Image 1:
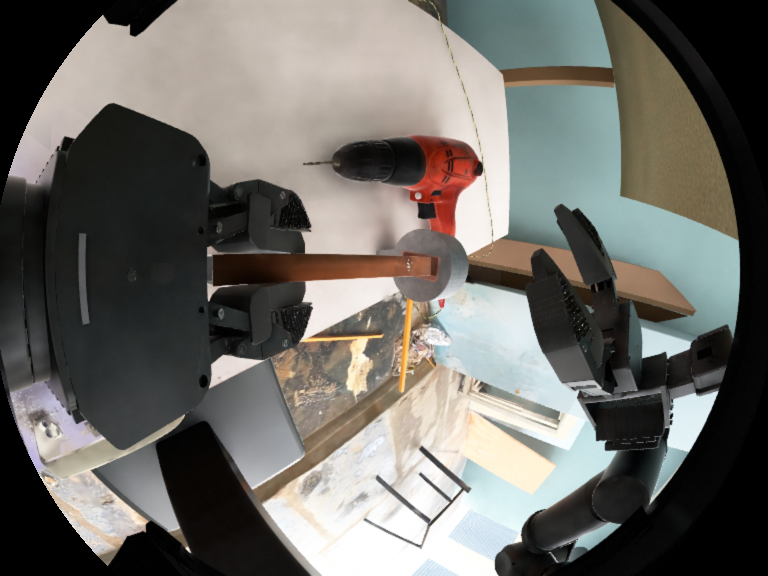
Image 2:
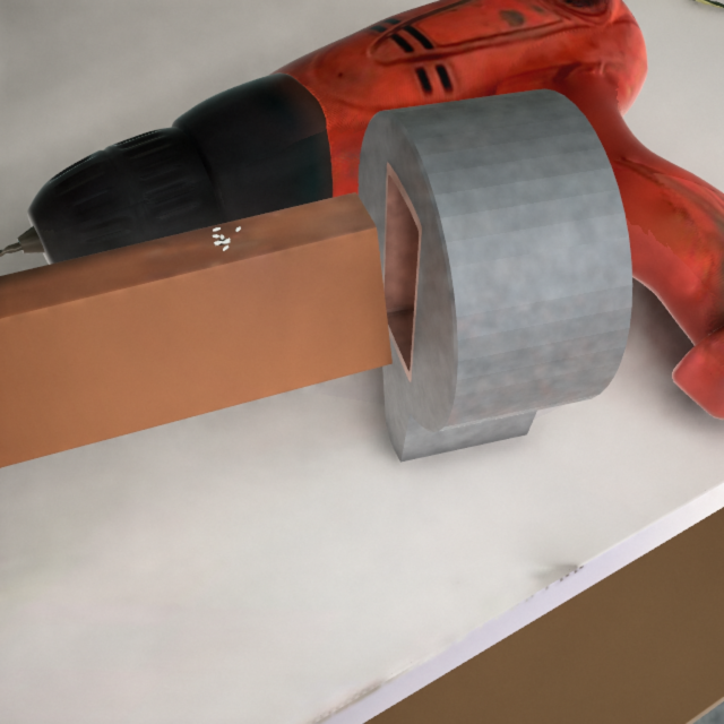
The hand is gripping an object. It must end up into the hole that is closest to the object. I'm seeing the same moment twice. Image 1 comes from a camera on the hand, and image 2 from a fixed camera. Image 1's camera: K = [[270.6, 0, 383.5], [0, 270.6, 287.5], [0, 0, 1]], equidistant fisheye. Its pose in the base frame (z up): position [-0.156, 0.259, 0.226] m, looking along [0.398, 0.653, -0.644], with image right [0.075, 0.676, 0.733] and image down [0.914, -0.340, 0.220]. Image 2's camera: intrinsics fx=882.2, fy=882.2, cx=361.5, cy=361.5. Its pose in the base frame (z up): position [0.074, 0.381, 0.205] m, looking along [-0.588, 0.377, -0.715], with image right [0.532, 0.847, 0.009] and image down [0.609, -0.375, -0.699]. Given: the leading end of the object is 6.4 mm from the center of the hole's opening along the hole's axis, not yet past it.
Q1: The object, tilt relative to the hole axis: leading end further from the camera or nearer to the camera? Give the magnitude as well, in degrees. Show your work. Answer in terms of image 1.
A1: If it were straight, the object would be seen about 35° from end-on
It's seen about 40° from end-on
Its tail end leans 40 - 35 = 5° further from the camera, so its leading end points nearer to the camera
Answer: nearer, 5°
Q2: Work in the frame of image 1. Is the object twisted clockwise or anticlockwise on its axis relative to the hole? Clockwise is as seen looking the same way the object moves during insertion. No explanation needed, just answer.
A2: anticlockwise
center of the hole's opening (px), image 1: (419, 265)
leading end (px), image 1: (415, 265)
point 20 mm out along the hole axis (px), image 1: (407, 265)
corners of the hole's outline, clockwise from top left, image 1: (403, 251), (438, 258), (435, 280), (400, 272)
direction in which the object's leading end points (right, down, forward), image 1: [0.73, -0.06, 0.68]
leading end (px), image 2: (374, 280)
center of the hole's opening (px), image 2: (399, 275)
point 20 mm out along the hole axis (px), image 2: (320, 289)
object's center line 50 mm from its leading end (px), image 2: (171, 331)
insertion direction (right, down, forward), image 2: [0.96, -0.19, 0.19]
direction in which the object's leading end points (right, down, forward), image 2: [0.96, -0.25, 0.14]
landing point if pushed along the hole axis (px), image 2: (399, 275)
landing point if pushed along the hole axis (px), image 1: (419, 265)
